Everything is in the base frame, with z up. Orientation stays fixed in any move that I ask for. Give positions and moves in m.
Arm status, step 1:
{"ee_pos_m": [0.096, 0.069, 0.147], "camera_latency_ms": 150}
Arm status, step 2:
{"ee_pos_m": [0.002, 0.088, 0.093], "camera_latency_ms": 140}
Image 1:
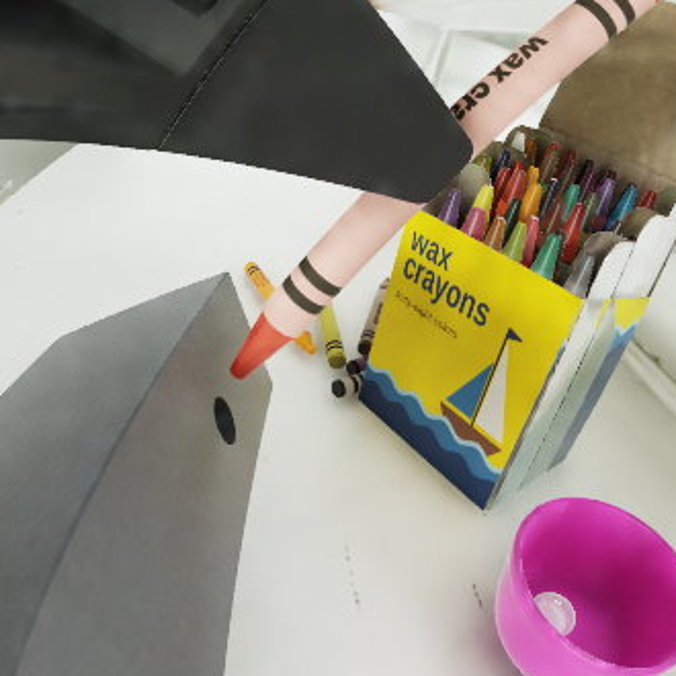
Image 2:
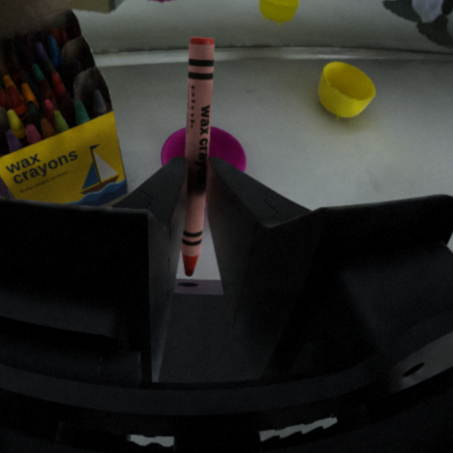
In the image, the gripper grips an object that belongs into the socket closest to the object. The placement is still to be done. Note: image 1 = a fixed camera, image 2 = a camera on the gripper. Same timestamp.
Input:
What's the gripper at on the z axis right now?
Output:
0.093 m
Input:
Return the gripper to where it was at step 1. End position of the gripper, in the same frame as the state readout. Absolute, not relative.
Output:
[0.096, 0.069, 0.147]
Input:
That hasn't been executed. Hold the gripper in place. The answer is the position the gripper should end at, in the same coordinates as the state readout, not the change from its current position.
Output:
[0.002, 0.088, 0.093]
